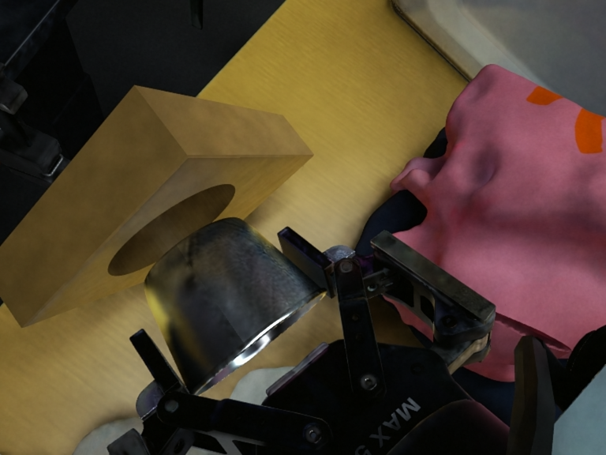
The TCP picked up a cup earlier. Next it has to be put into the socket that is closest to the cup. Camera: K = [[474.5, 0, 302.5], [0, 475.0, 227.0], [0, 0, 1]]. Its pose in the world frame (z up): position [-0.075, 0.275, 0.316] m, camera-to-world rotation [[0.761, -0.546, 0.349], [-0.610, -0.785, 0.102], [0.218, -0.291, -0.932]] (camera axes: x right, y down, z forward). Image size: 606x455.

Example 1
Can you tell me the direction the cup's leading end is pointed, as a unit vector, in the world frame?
[0.01, 1.00, -0.09]
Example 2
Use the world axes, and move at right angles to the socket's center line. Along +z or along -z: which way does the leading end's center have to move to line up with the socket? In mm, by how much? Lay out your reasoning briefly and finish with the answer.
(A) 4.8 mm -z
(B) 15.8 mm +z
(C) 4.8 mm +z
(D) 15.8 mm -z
Move right ≈ -0.8 mm, along [0.99, 0.00, 0.14]
Move farther from the camera ≈ -16.1 mm, along [0.14, 0.00, -0.99]
z: -0.8 × 0.14 + -16.1 × -0.99 = 15.8 mm
So: B
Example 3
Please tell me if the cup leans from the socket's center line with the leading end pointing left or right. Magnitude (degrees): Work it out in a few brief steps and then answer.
Leading end at (193, 252)
50 mm back along its center line: (254, 334)
If it were straight, that would be at (254, 334)
The difference has a component of 0.0 px left
At about 2.14 px/mm, that's 0.0 / 2.14 = 0.0 mm
Its rear end leans asin(0.0 / 50) = 0° that way
So: 0 degrees
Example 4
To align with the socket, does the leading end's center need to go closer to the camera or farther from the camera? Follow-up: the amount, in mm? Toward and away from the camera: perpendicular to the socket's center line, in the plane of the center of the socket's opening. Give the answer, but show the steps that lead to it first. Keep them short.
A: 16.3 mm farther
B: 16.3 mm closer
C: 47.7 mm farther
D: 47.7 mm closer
Leading end at (193, 252), socket at (175, 230)
Gap along the axis ≈ 10.1 mm
Pushed straight in, it lands at (181, 236)
Its miss has a component of 8.3 px farther from the camera
Scale that way ≈ 0.51 px/mm
Offset = 8.3 / 0.51 = 16.3 mm
So: B
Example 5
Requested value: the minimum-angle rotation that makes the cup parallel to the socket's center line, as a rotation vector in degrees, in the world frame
[5, 0, 1]
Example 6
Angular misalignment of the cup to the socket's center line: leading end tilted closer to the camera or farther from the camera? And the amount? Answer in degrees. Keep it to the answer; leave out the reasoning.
Farther, 5 degrees
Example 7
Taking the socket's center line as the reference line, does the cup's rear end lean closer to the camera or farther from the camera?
Closer
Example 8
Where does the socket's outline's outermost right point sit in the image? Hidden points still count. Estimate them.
(235, 189)
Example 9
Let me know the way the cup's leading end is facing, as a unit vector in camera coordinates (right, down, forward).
[-0.62, -0.76, 0.19]
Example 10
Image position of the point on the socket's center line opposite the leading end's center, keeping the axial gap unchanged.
(188, 248)
